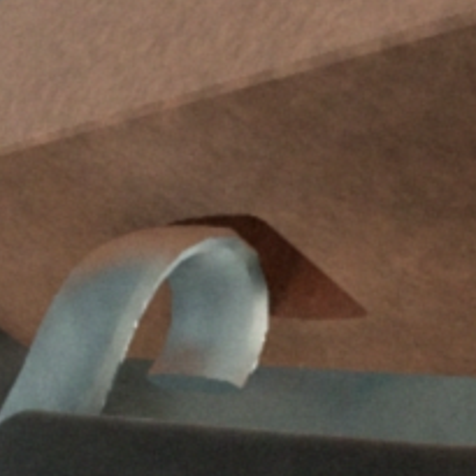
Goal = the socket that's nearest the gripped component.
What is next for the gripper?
Roll the gripped component 3.3 degrees counterclockwise, as seen from its back end. Shift the gripped component 5.2 mm right and 5.2 mm to the far side. Then push it straight in.
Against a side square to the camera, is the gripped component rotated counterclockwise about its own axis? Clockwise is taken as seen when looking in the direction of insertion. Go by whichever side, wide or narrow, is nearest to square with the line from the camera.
No
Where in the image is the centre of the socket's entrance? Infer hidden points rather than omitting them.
(262,270)
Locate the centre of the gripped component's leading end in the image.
(203,239)
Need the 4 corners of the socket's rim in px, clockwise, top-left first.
(153,222), (253,210), (377,319), (270,319)
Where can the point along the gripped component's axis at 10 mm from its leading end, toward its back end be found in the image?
(147,353)
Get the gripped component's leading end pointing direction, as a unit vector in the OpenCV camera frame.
[0.44, -0.81, 0.39]
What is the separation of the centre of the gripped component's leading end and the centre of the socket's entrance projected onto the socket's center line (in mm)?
2.1
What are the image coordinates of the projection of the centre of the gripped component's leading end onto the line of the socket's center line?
(252,291)
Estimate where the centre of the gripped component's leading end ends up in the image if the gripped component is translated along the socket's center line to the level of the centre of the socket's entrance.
(214,216)
